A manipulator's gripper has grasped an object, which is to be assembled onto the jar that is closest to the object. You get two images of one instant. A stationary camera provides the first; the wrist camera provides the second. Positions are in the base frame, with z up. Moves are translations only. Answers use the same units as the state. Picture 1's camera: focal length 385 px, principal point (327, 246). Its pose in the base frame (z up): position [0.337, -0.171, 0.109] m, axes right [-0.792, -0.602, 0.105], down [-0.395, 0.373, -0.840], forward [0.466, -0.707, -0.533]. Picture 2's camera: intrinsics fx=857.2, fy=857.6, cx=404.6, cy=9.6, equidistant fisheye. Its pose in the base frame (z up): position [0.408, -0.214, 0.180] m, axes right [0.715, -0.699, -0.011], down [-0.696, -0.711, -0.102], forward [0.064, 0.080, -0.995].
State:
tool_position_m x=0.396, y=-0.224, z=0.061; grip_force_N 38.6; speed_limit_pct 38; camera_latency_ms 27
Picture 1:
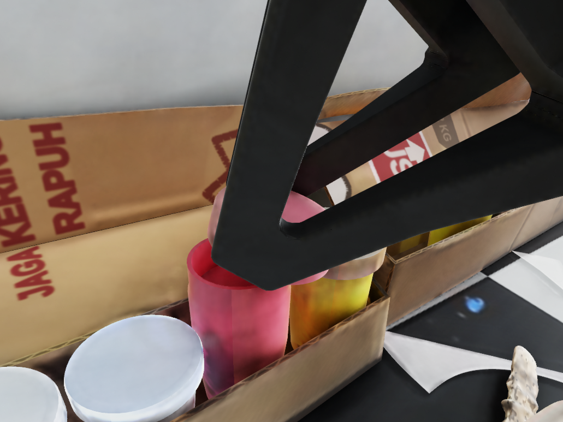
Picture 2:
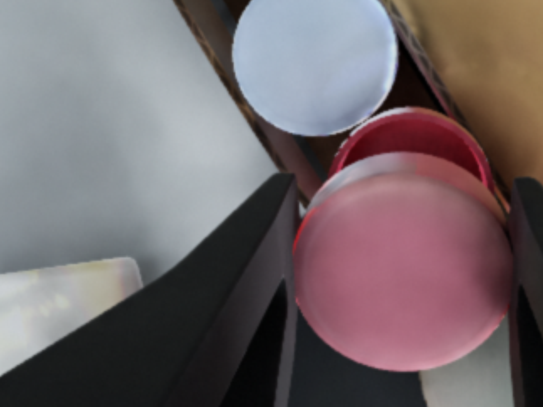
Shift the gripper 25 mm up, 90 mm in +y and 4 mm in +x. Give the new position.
x=0.400, y=-0.134, z=0.086

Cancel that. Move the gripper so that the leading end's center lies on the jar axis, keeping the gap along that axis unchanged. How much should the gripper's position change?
x=0.006, y=0.005, z=0.000
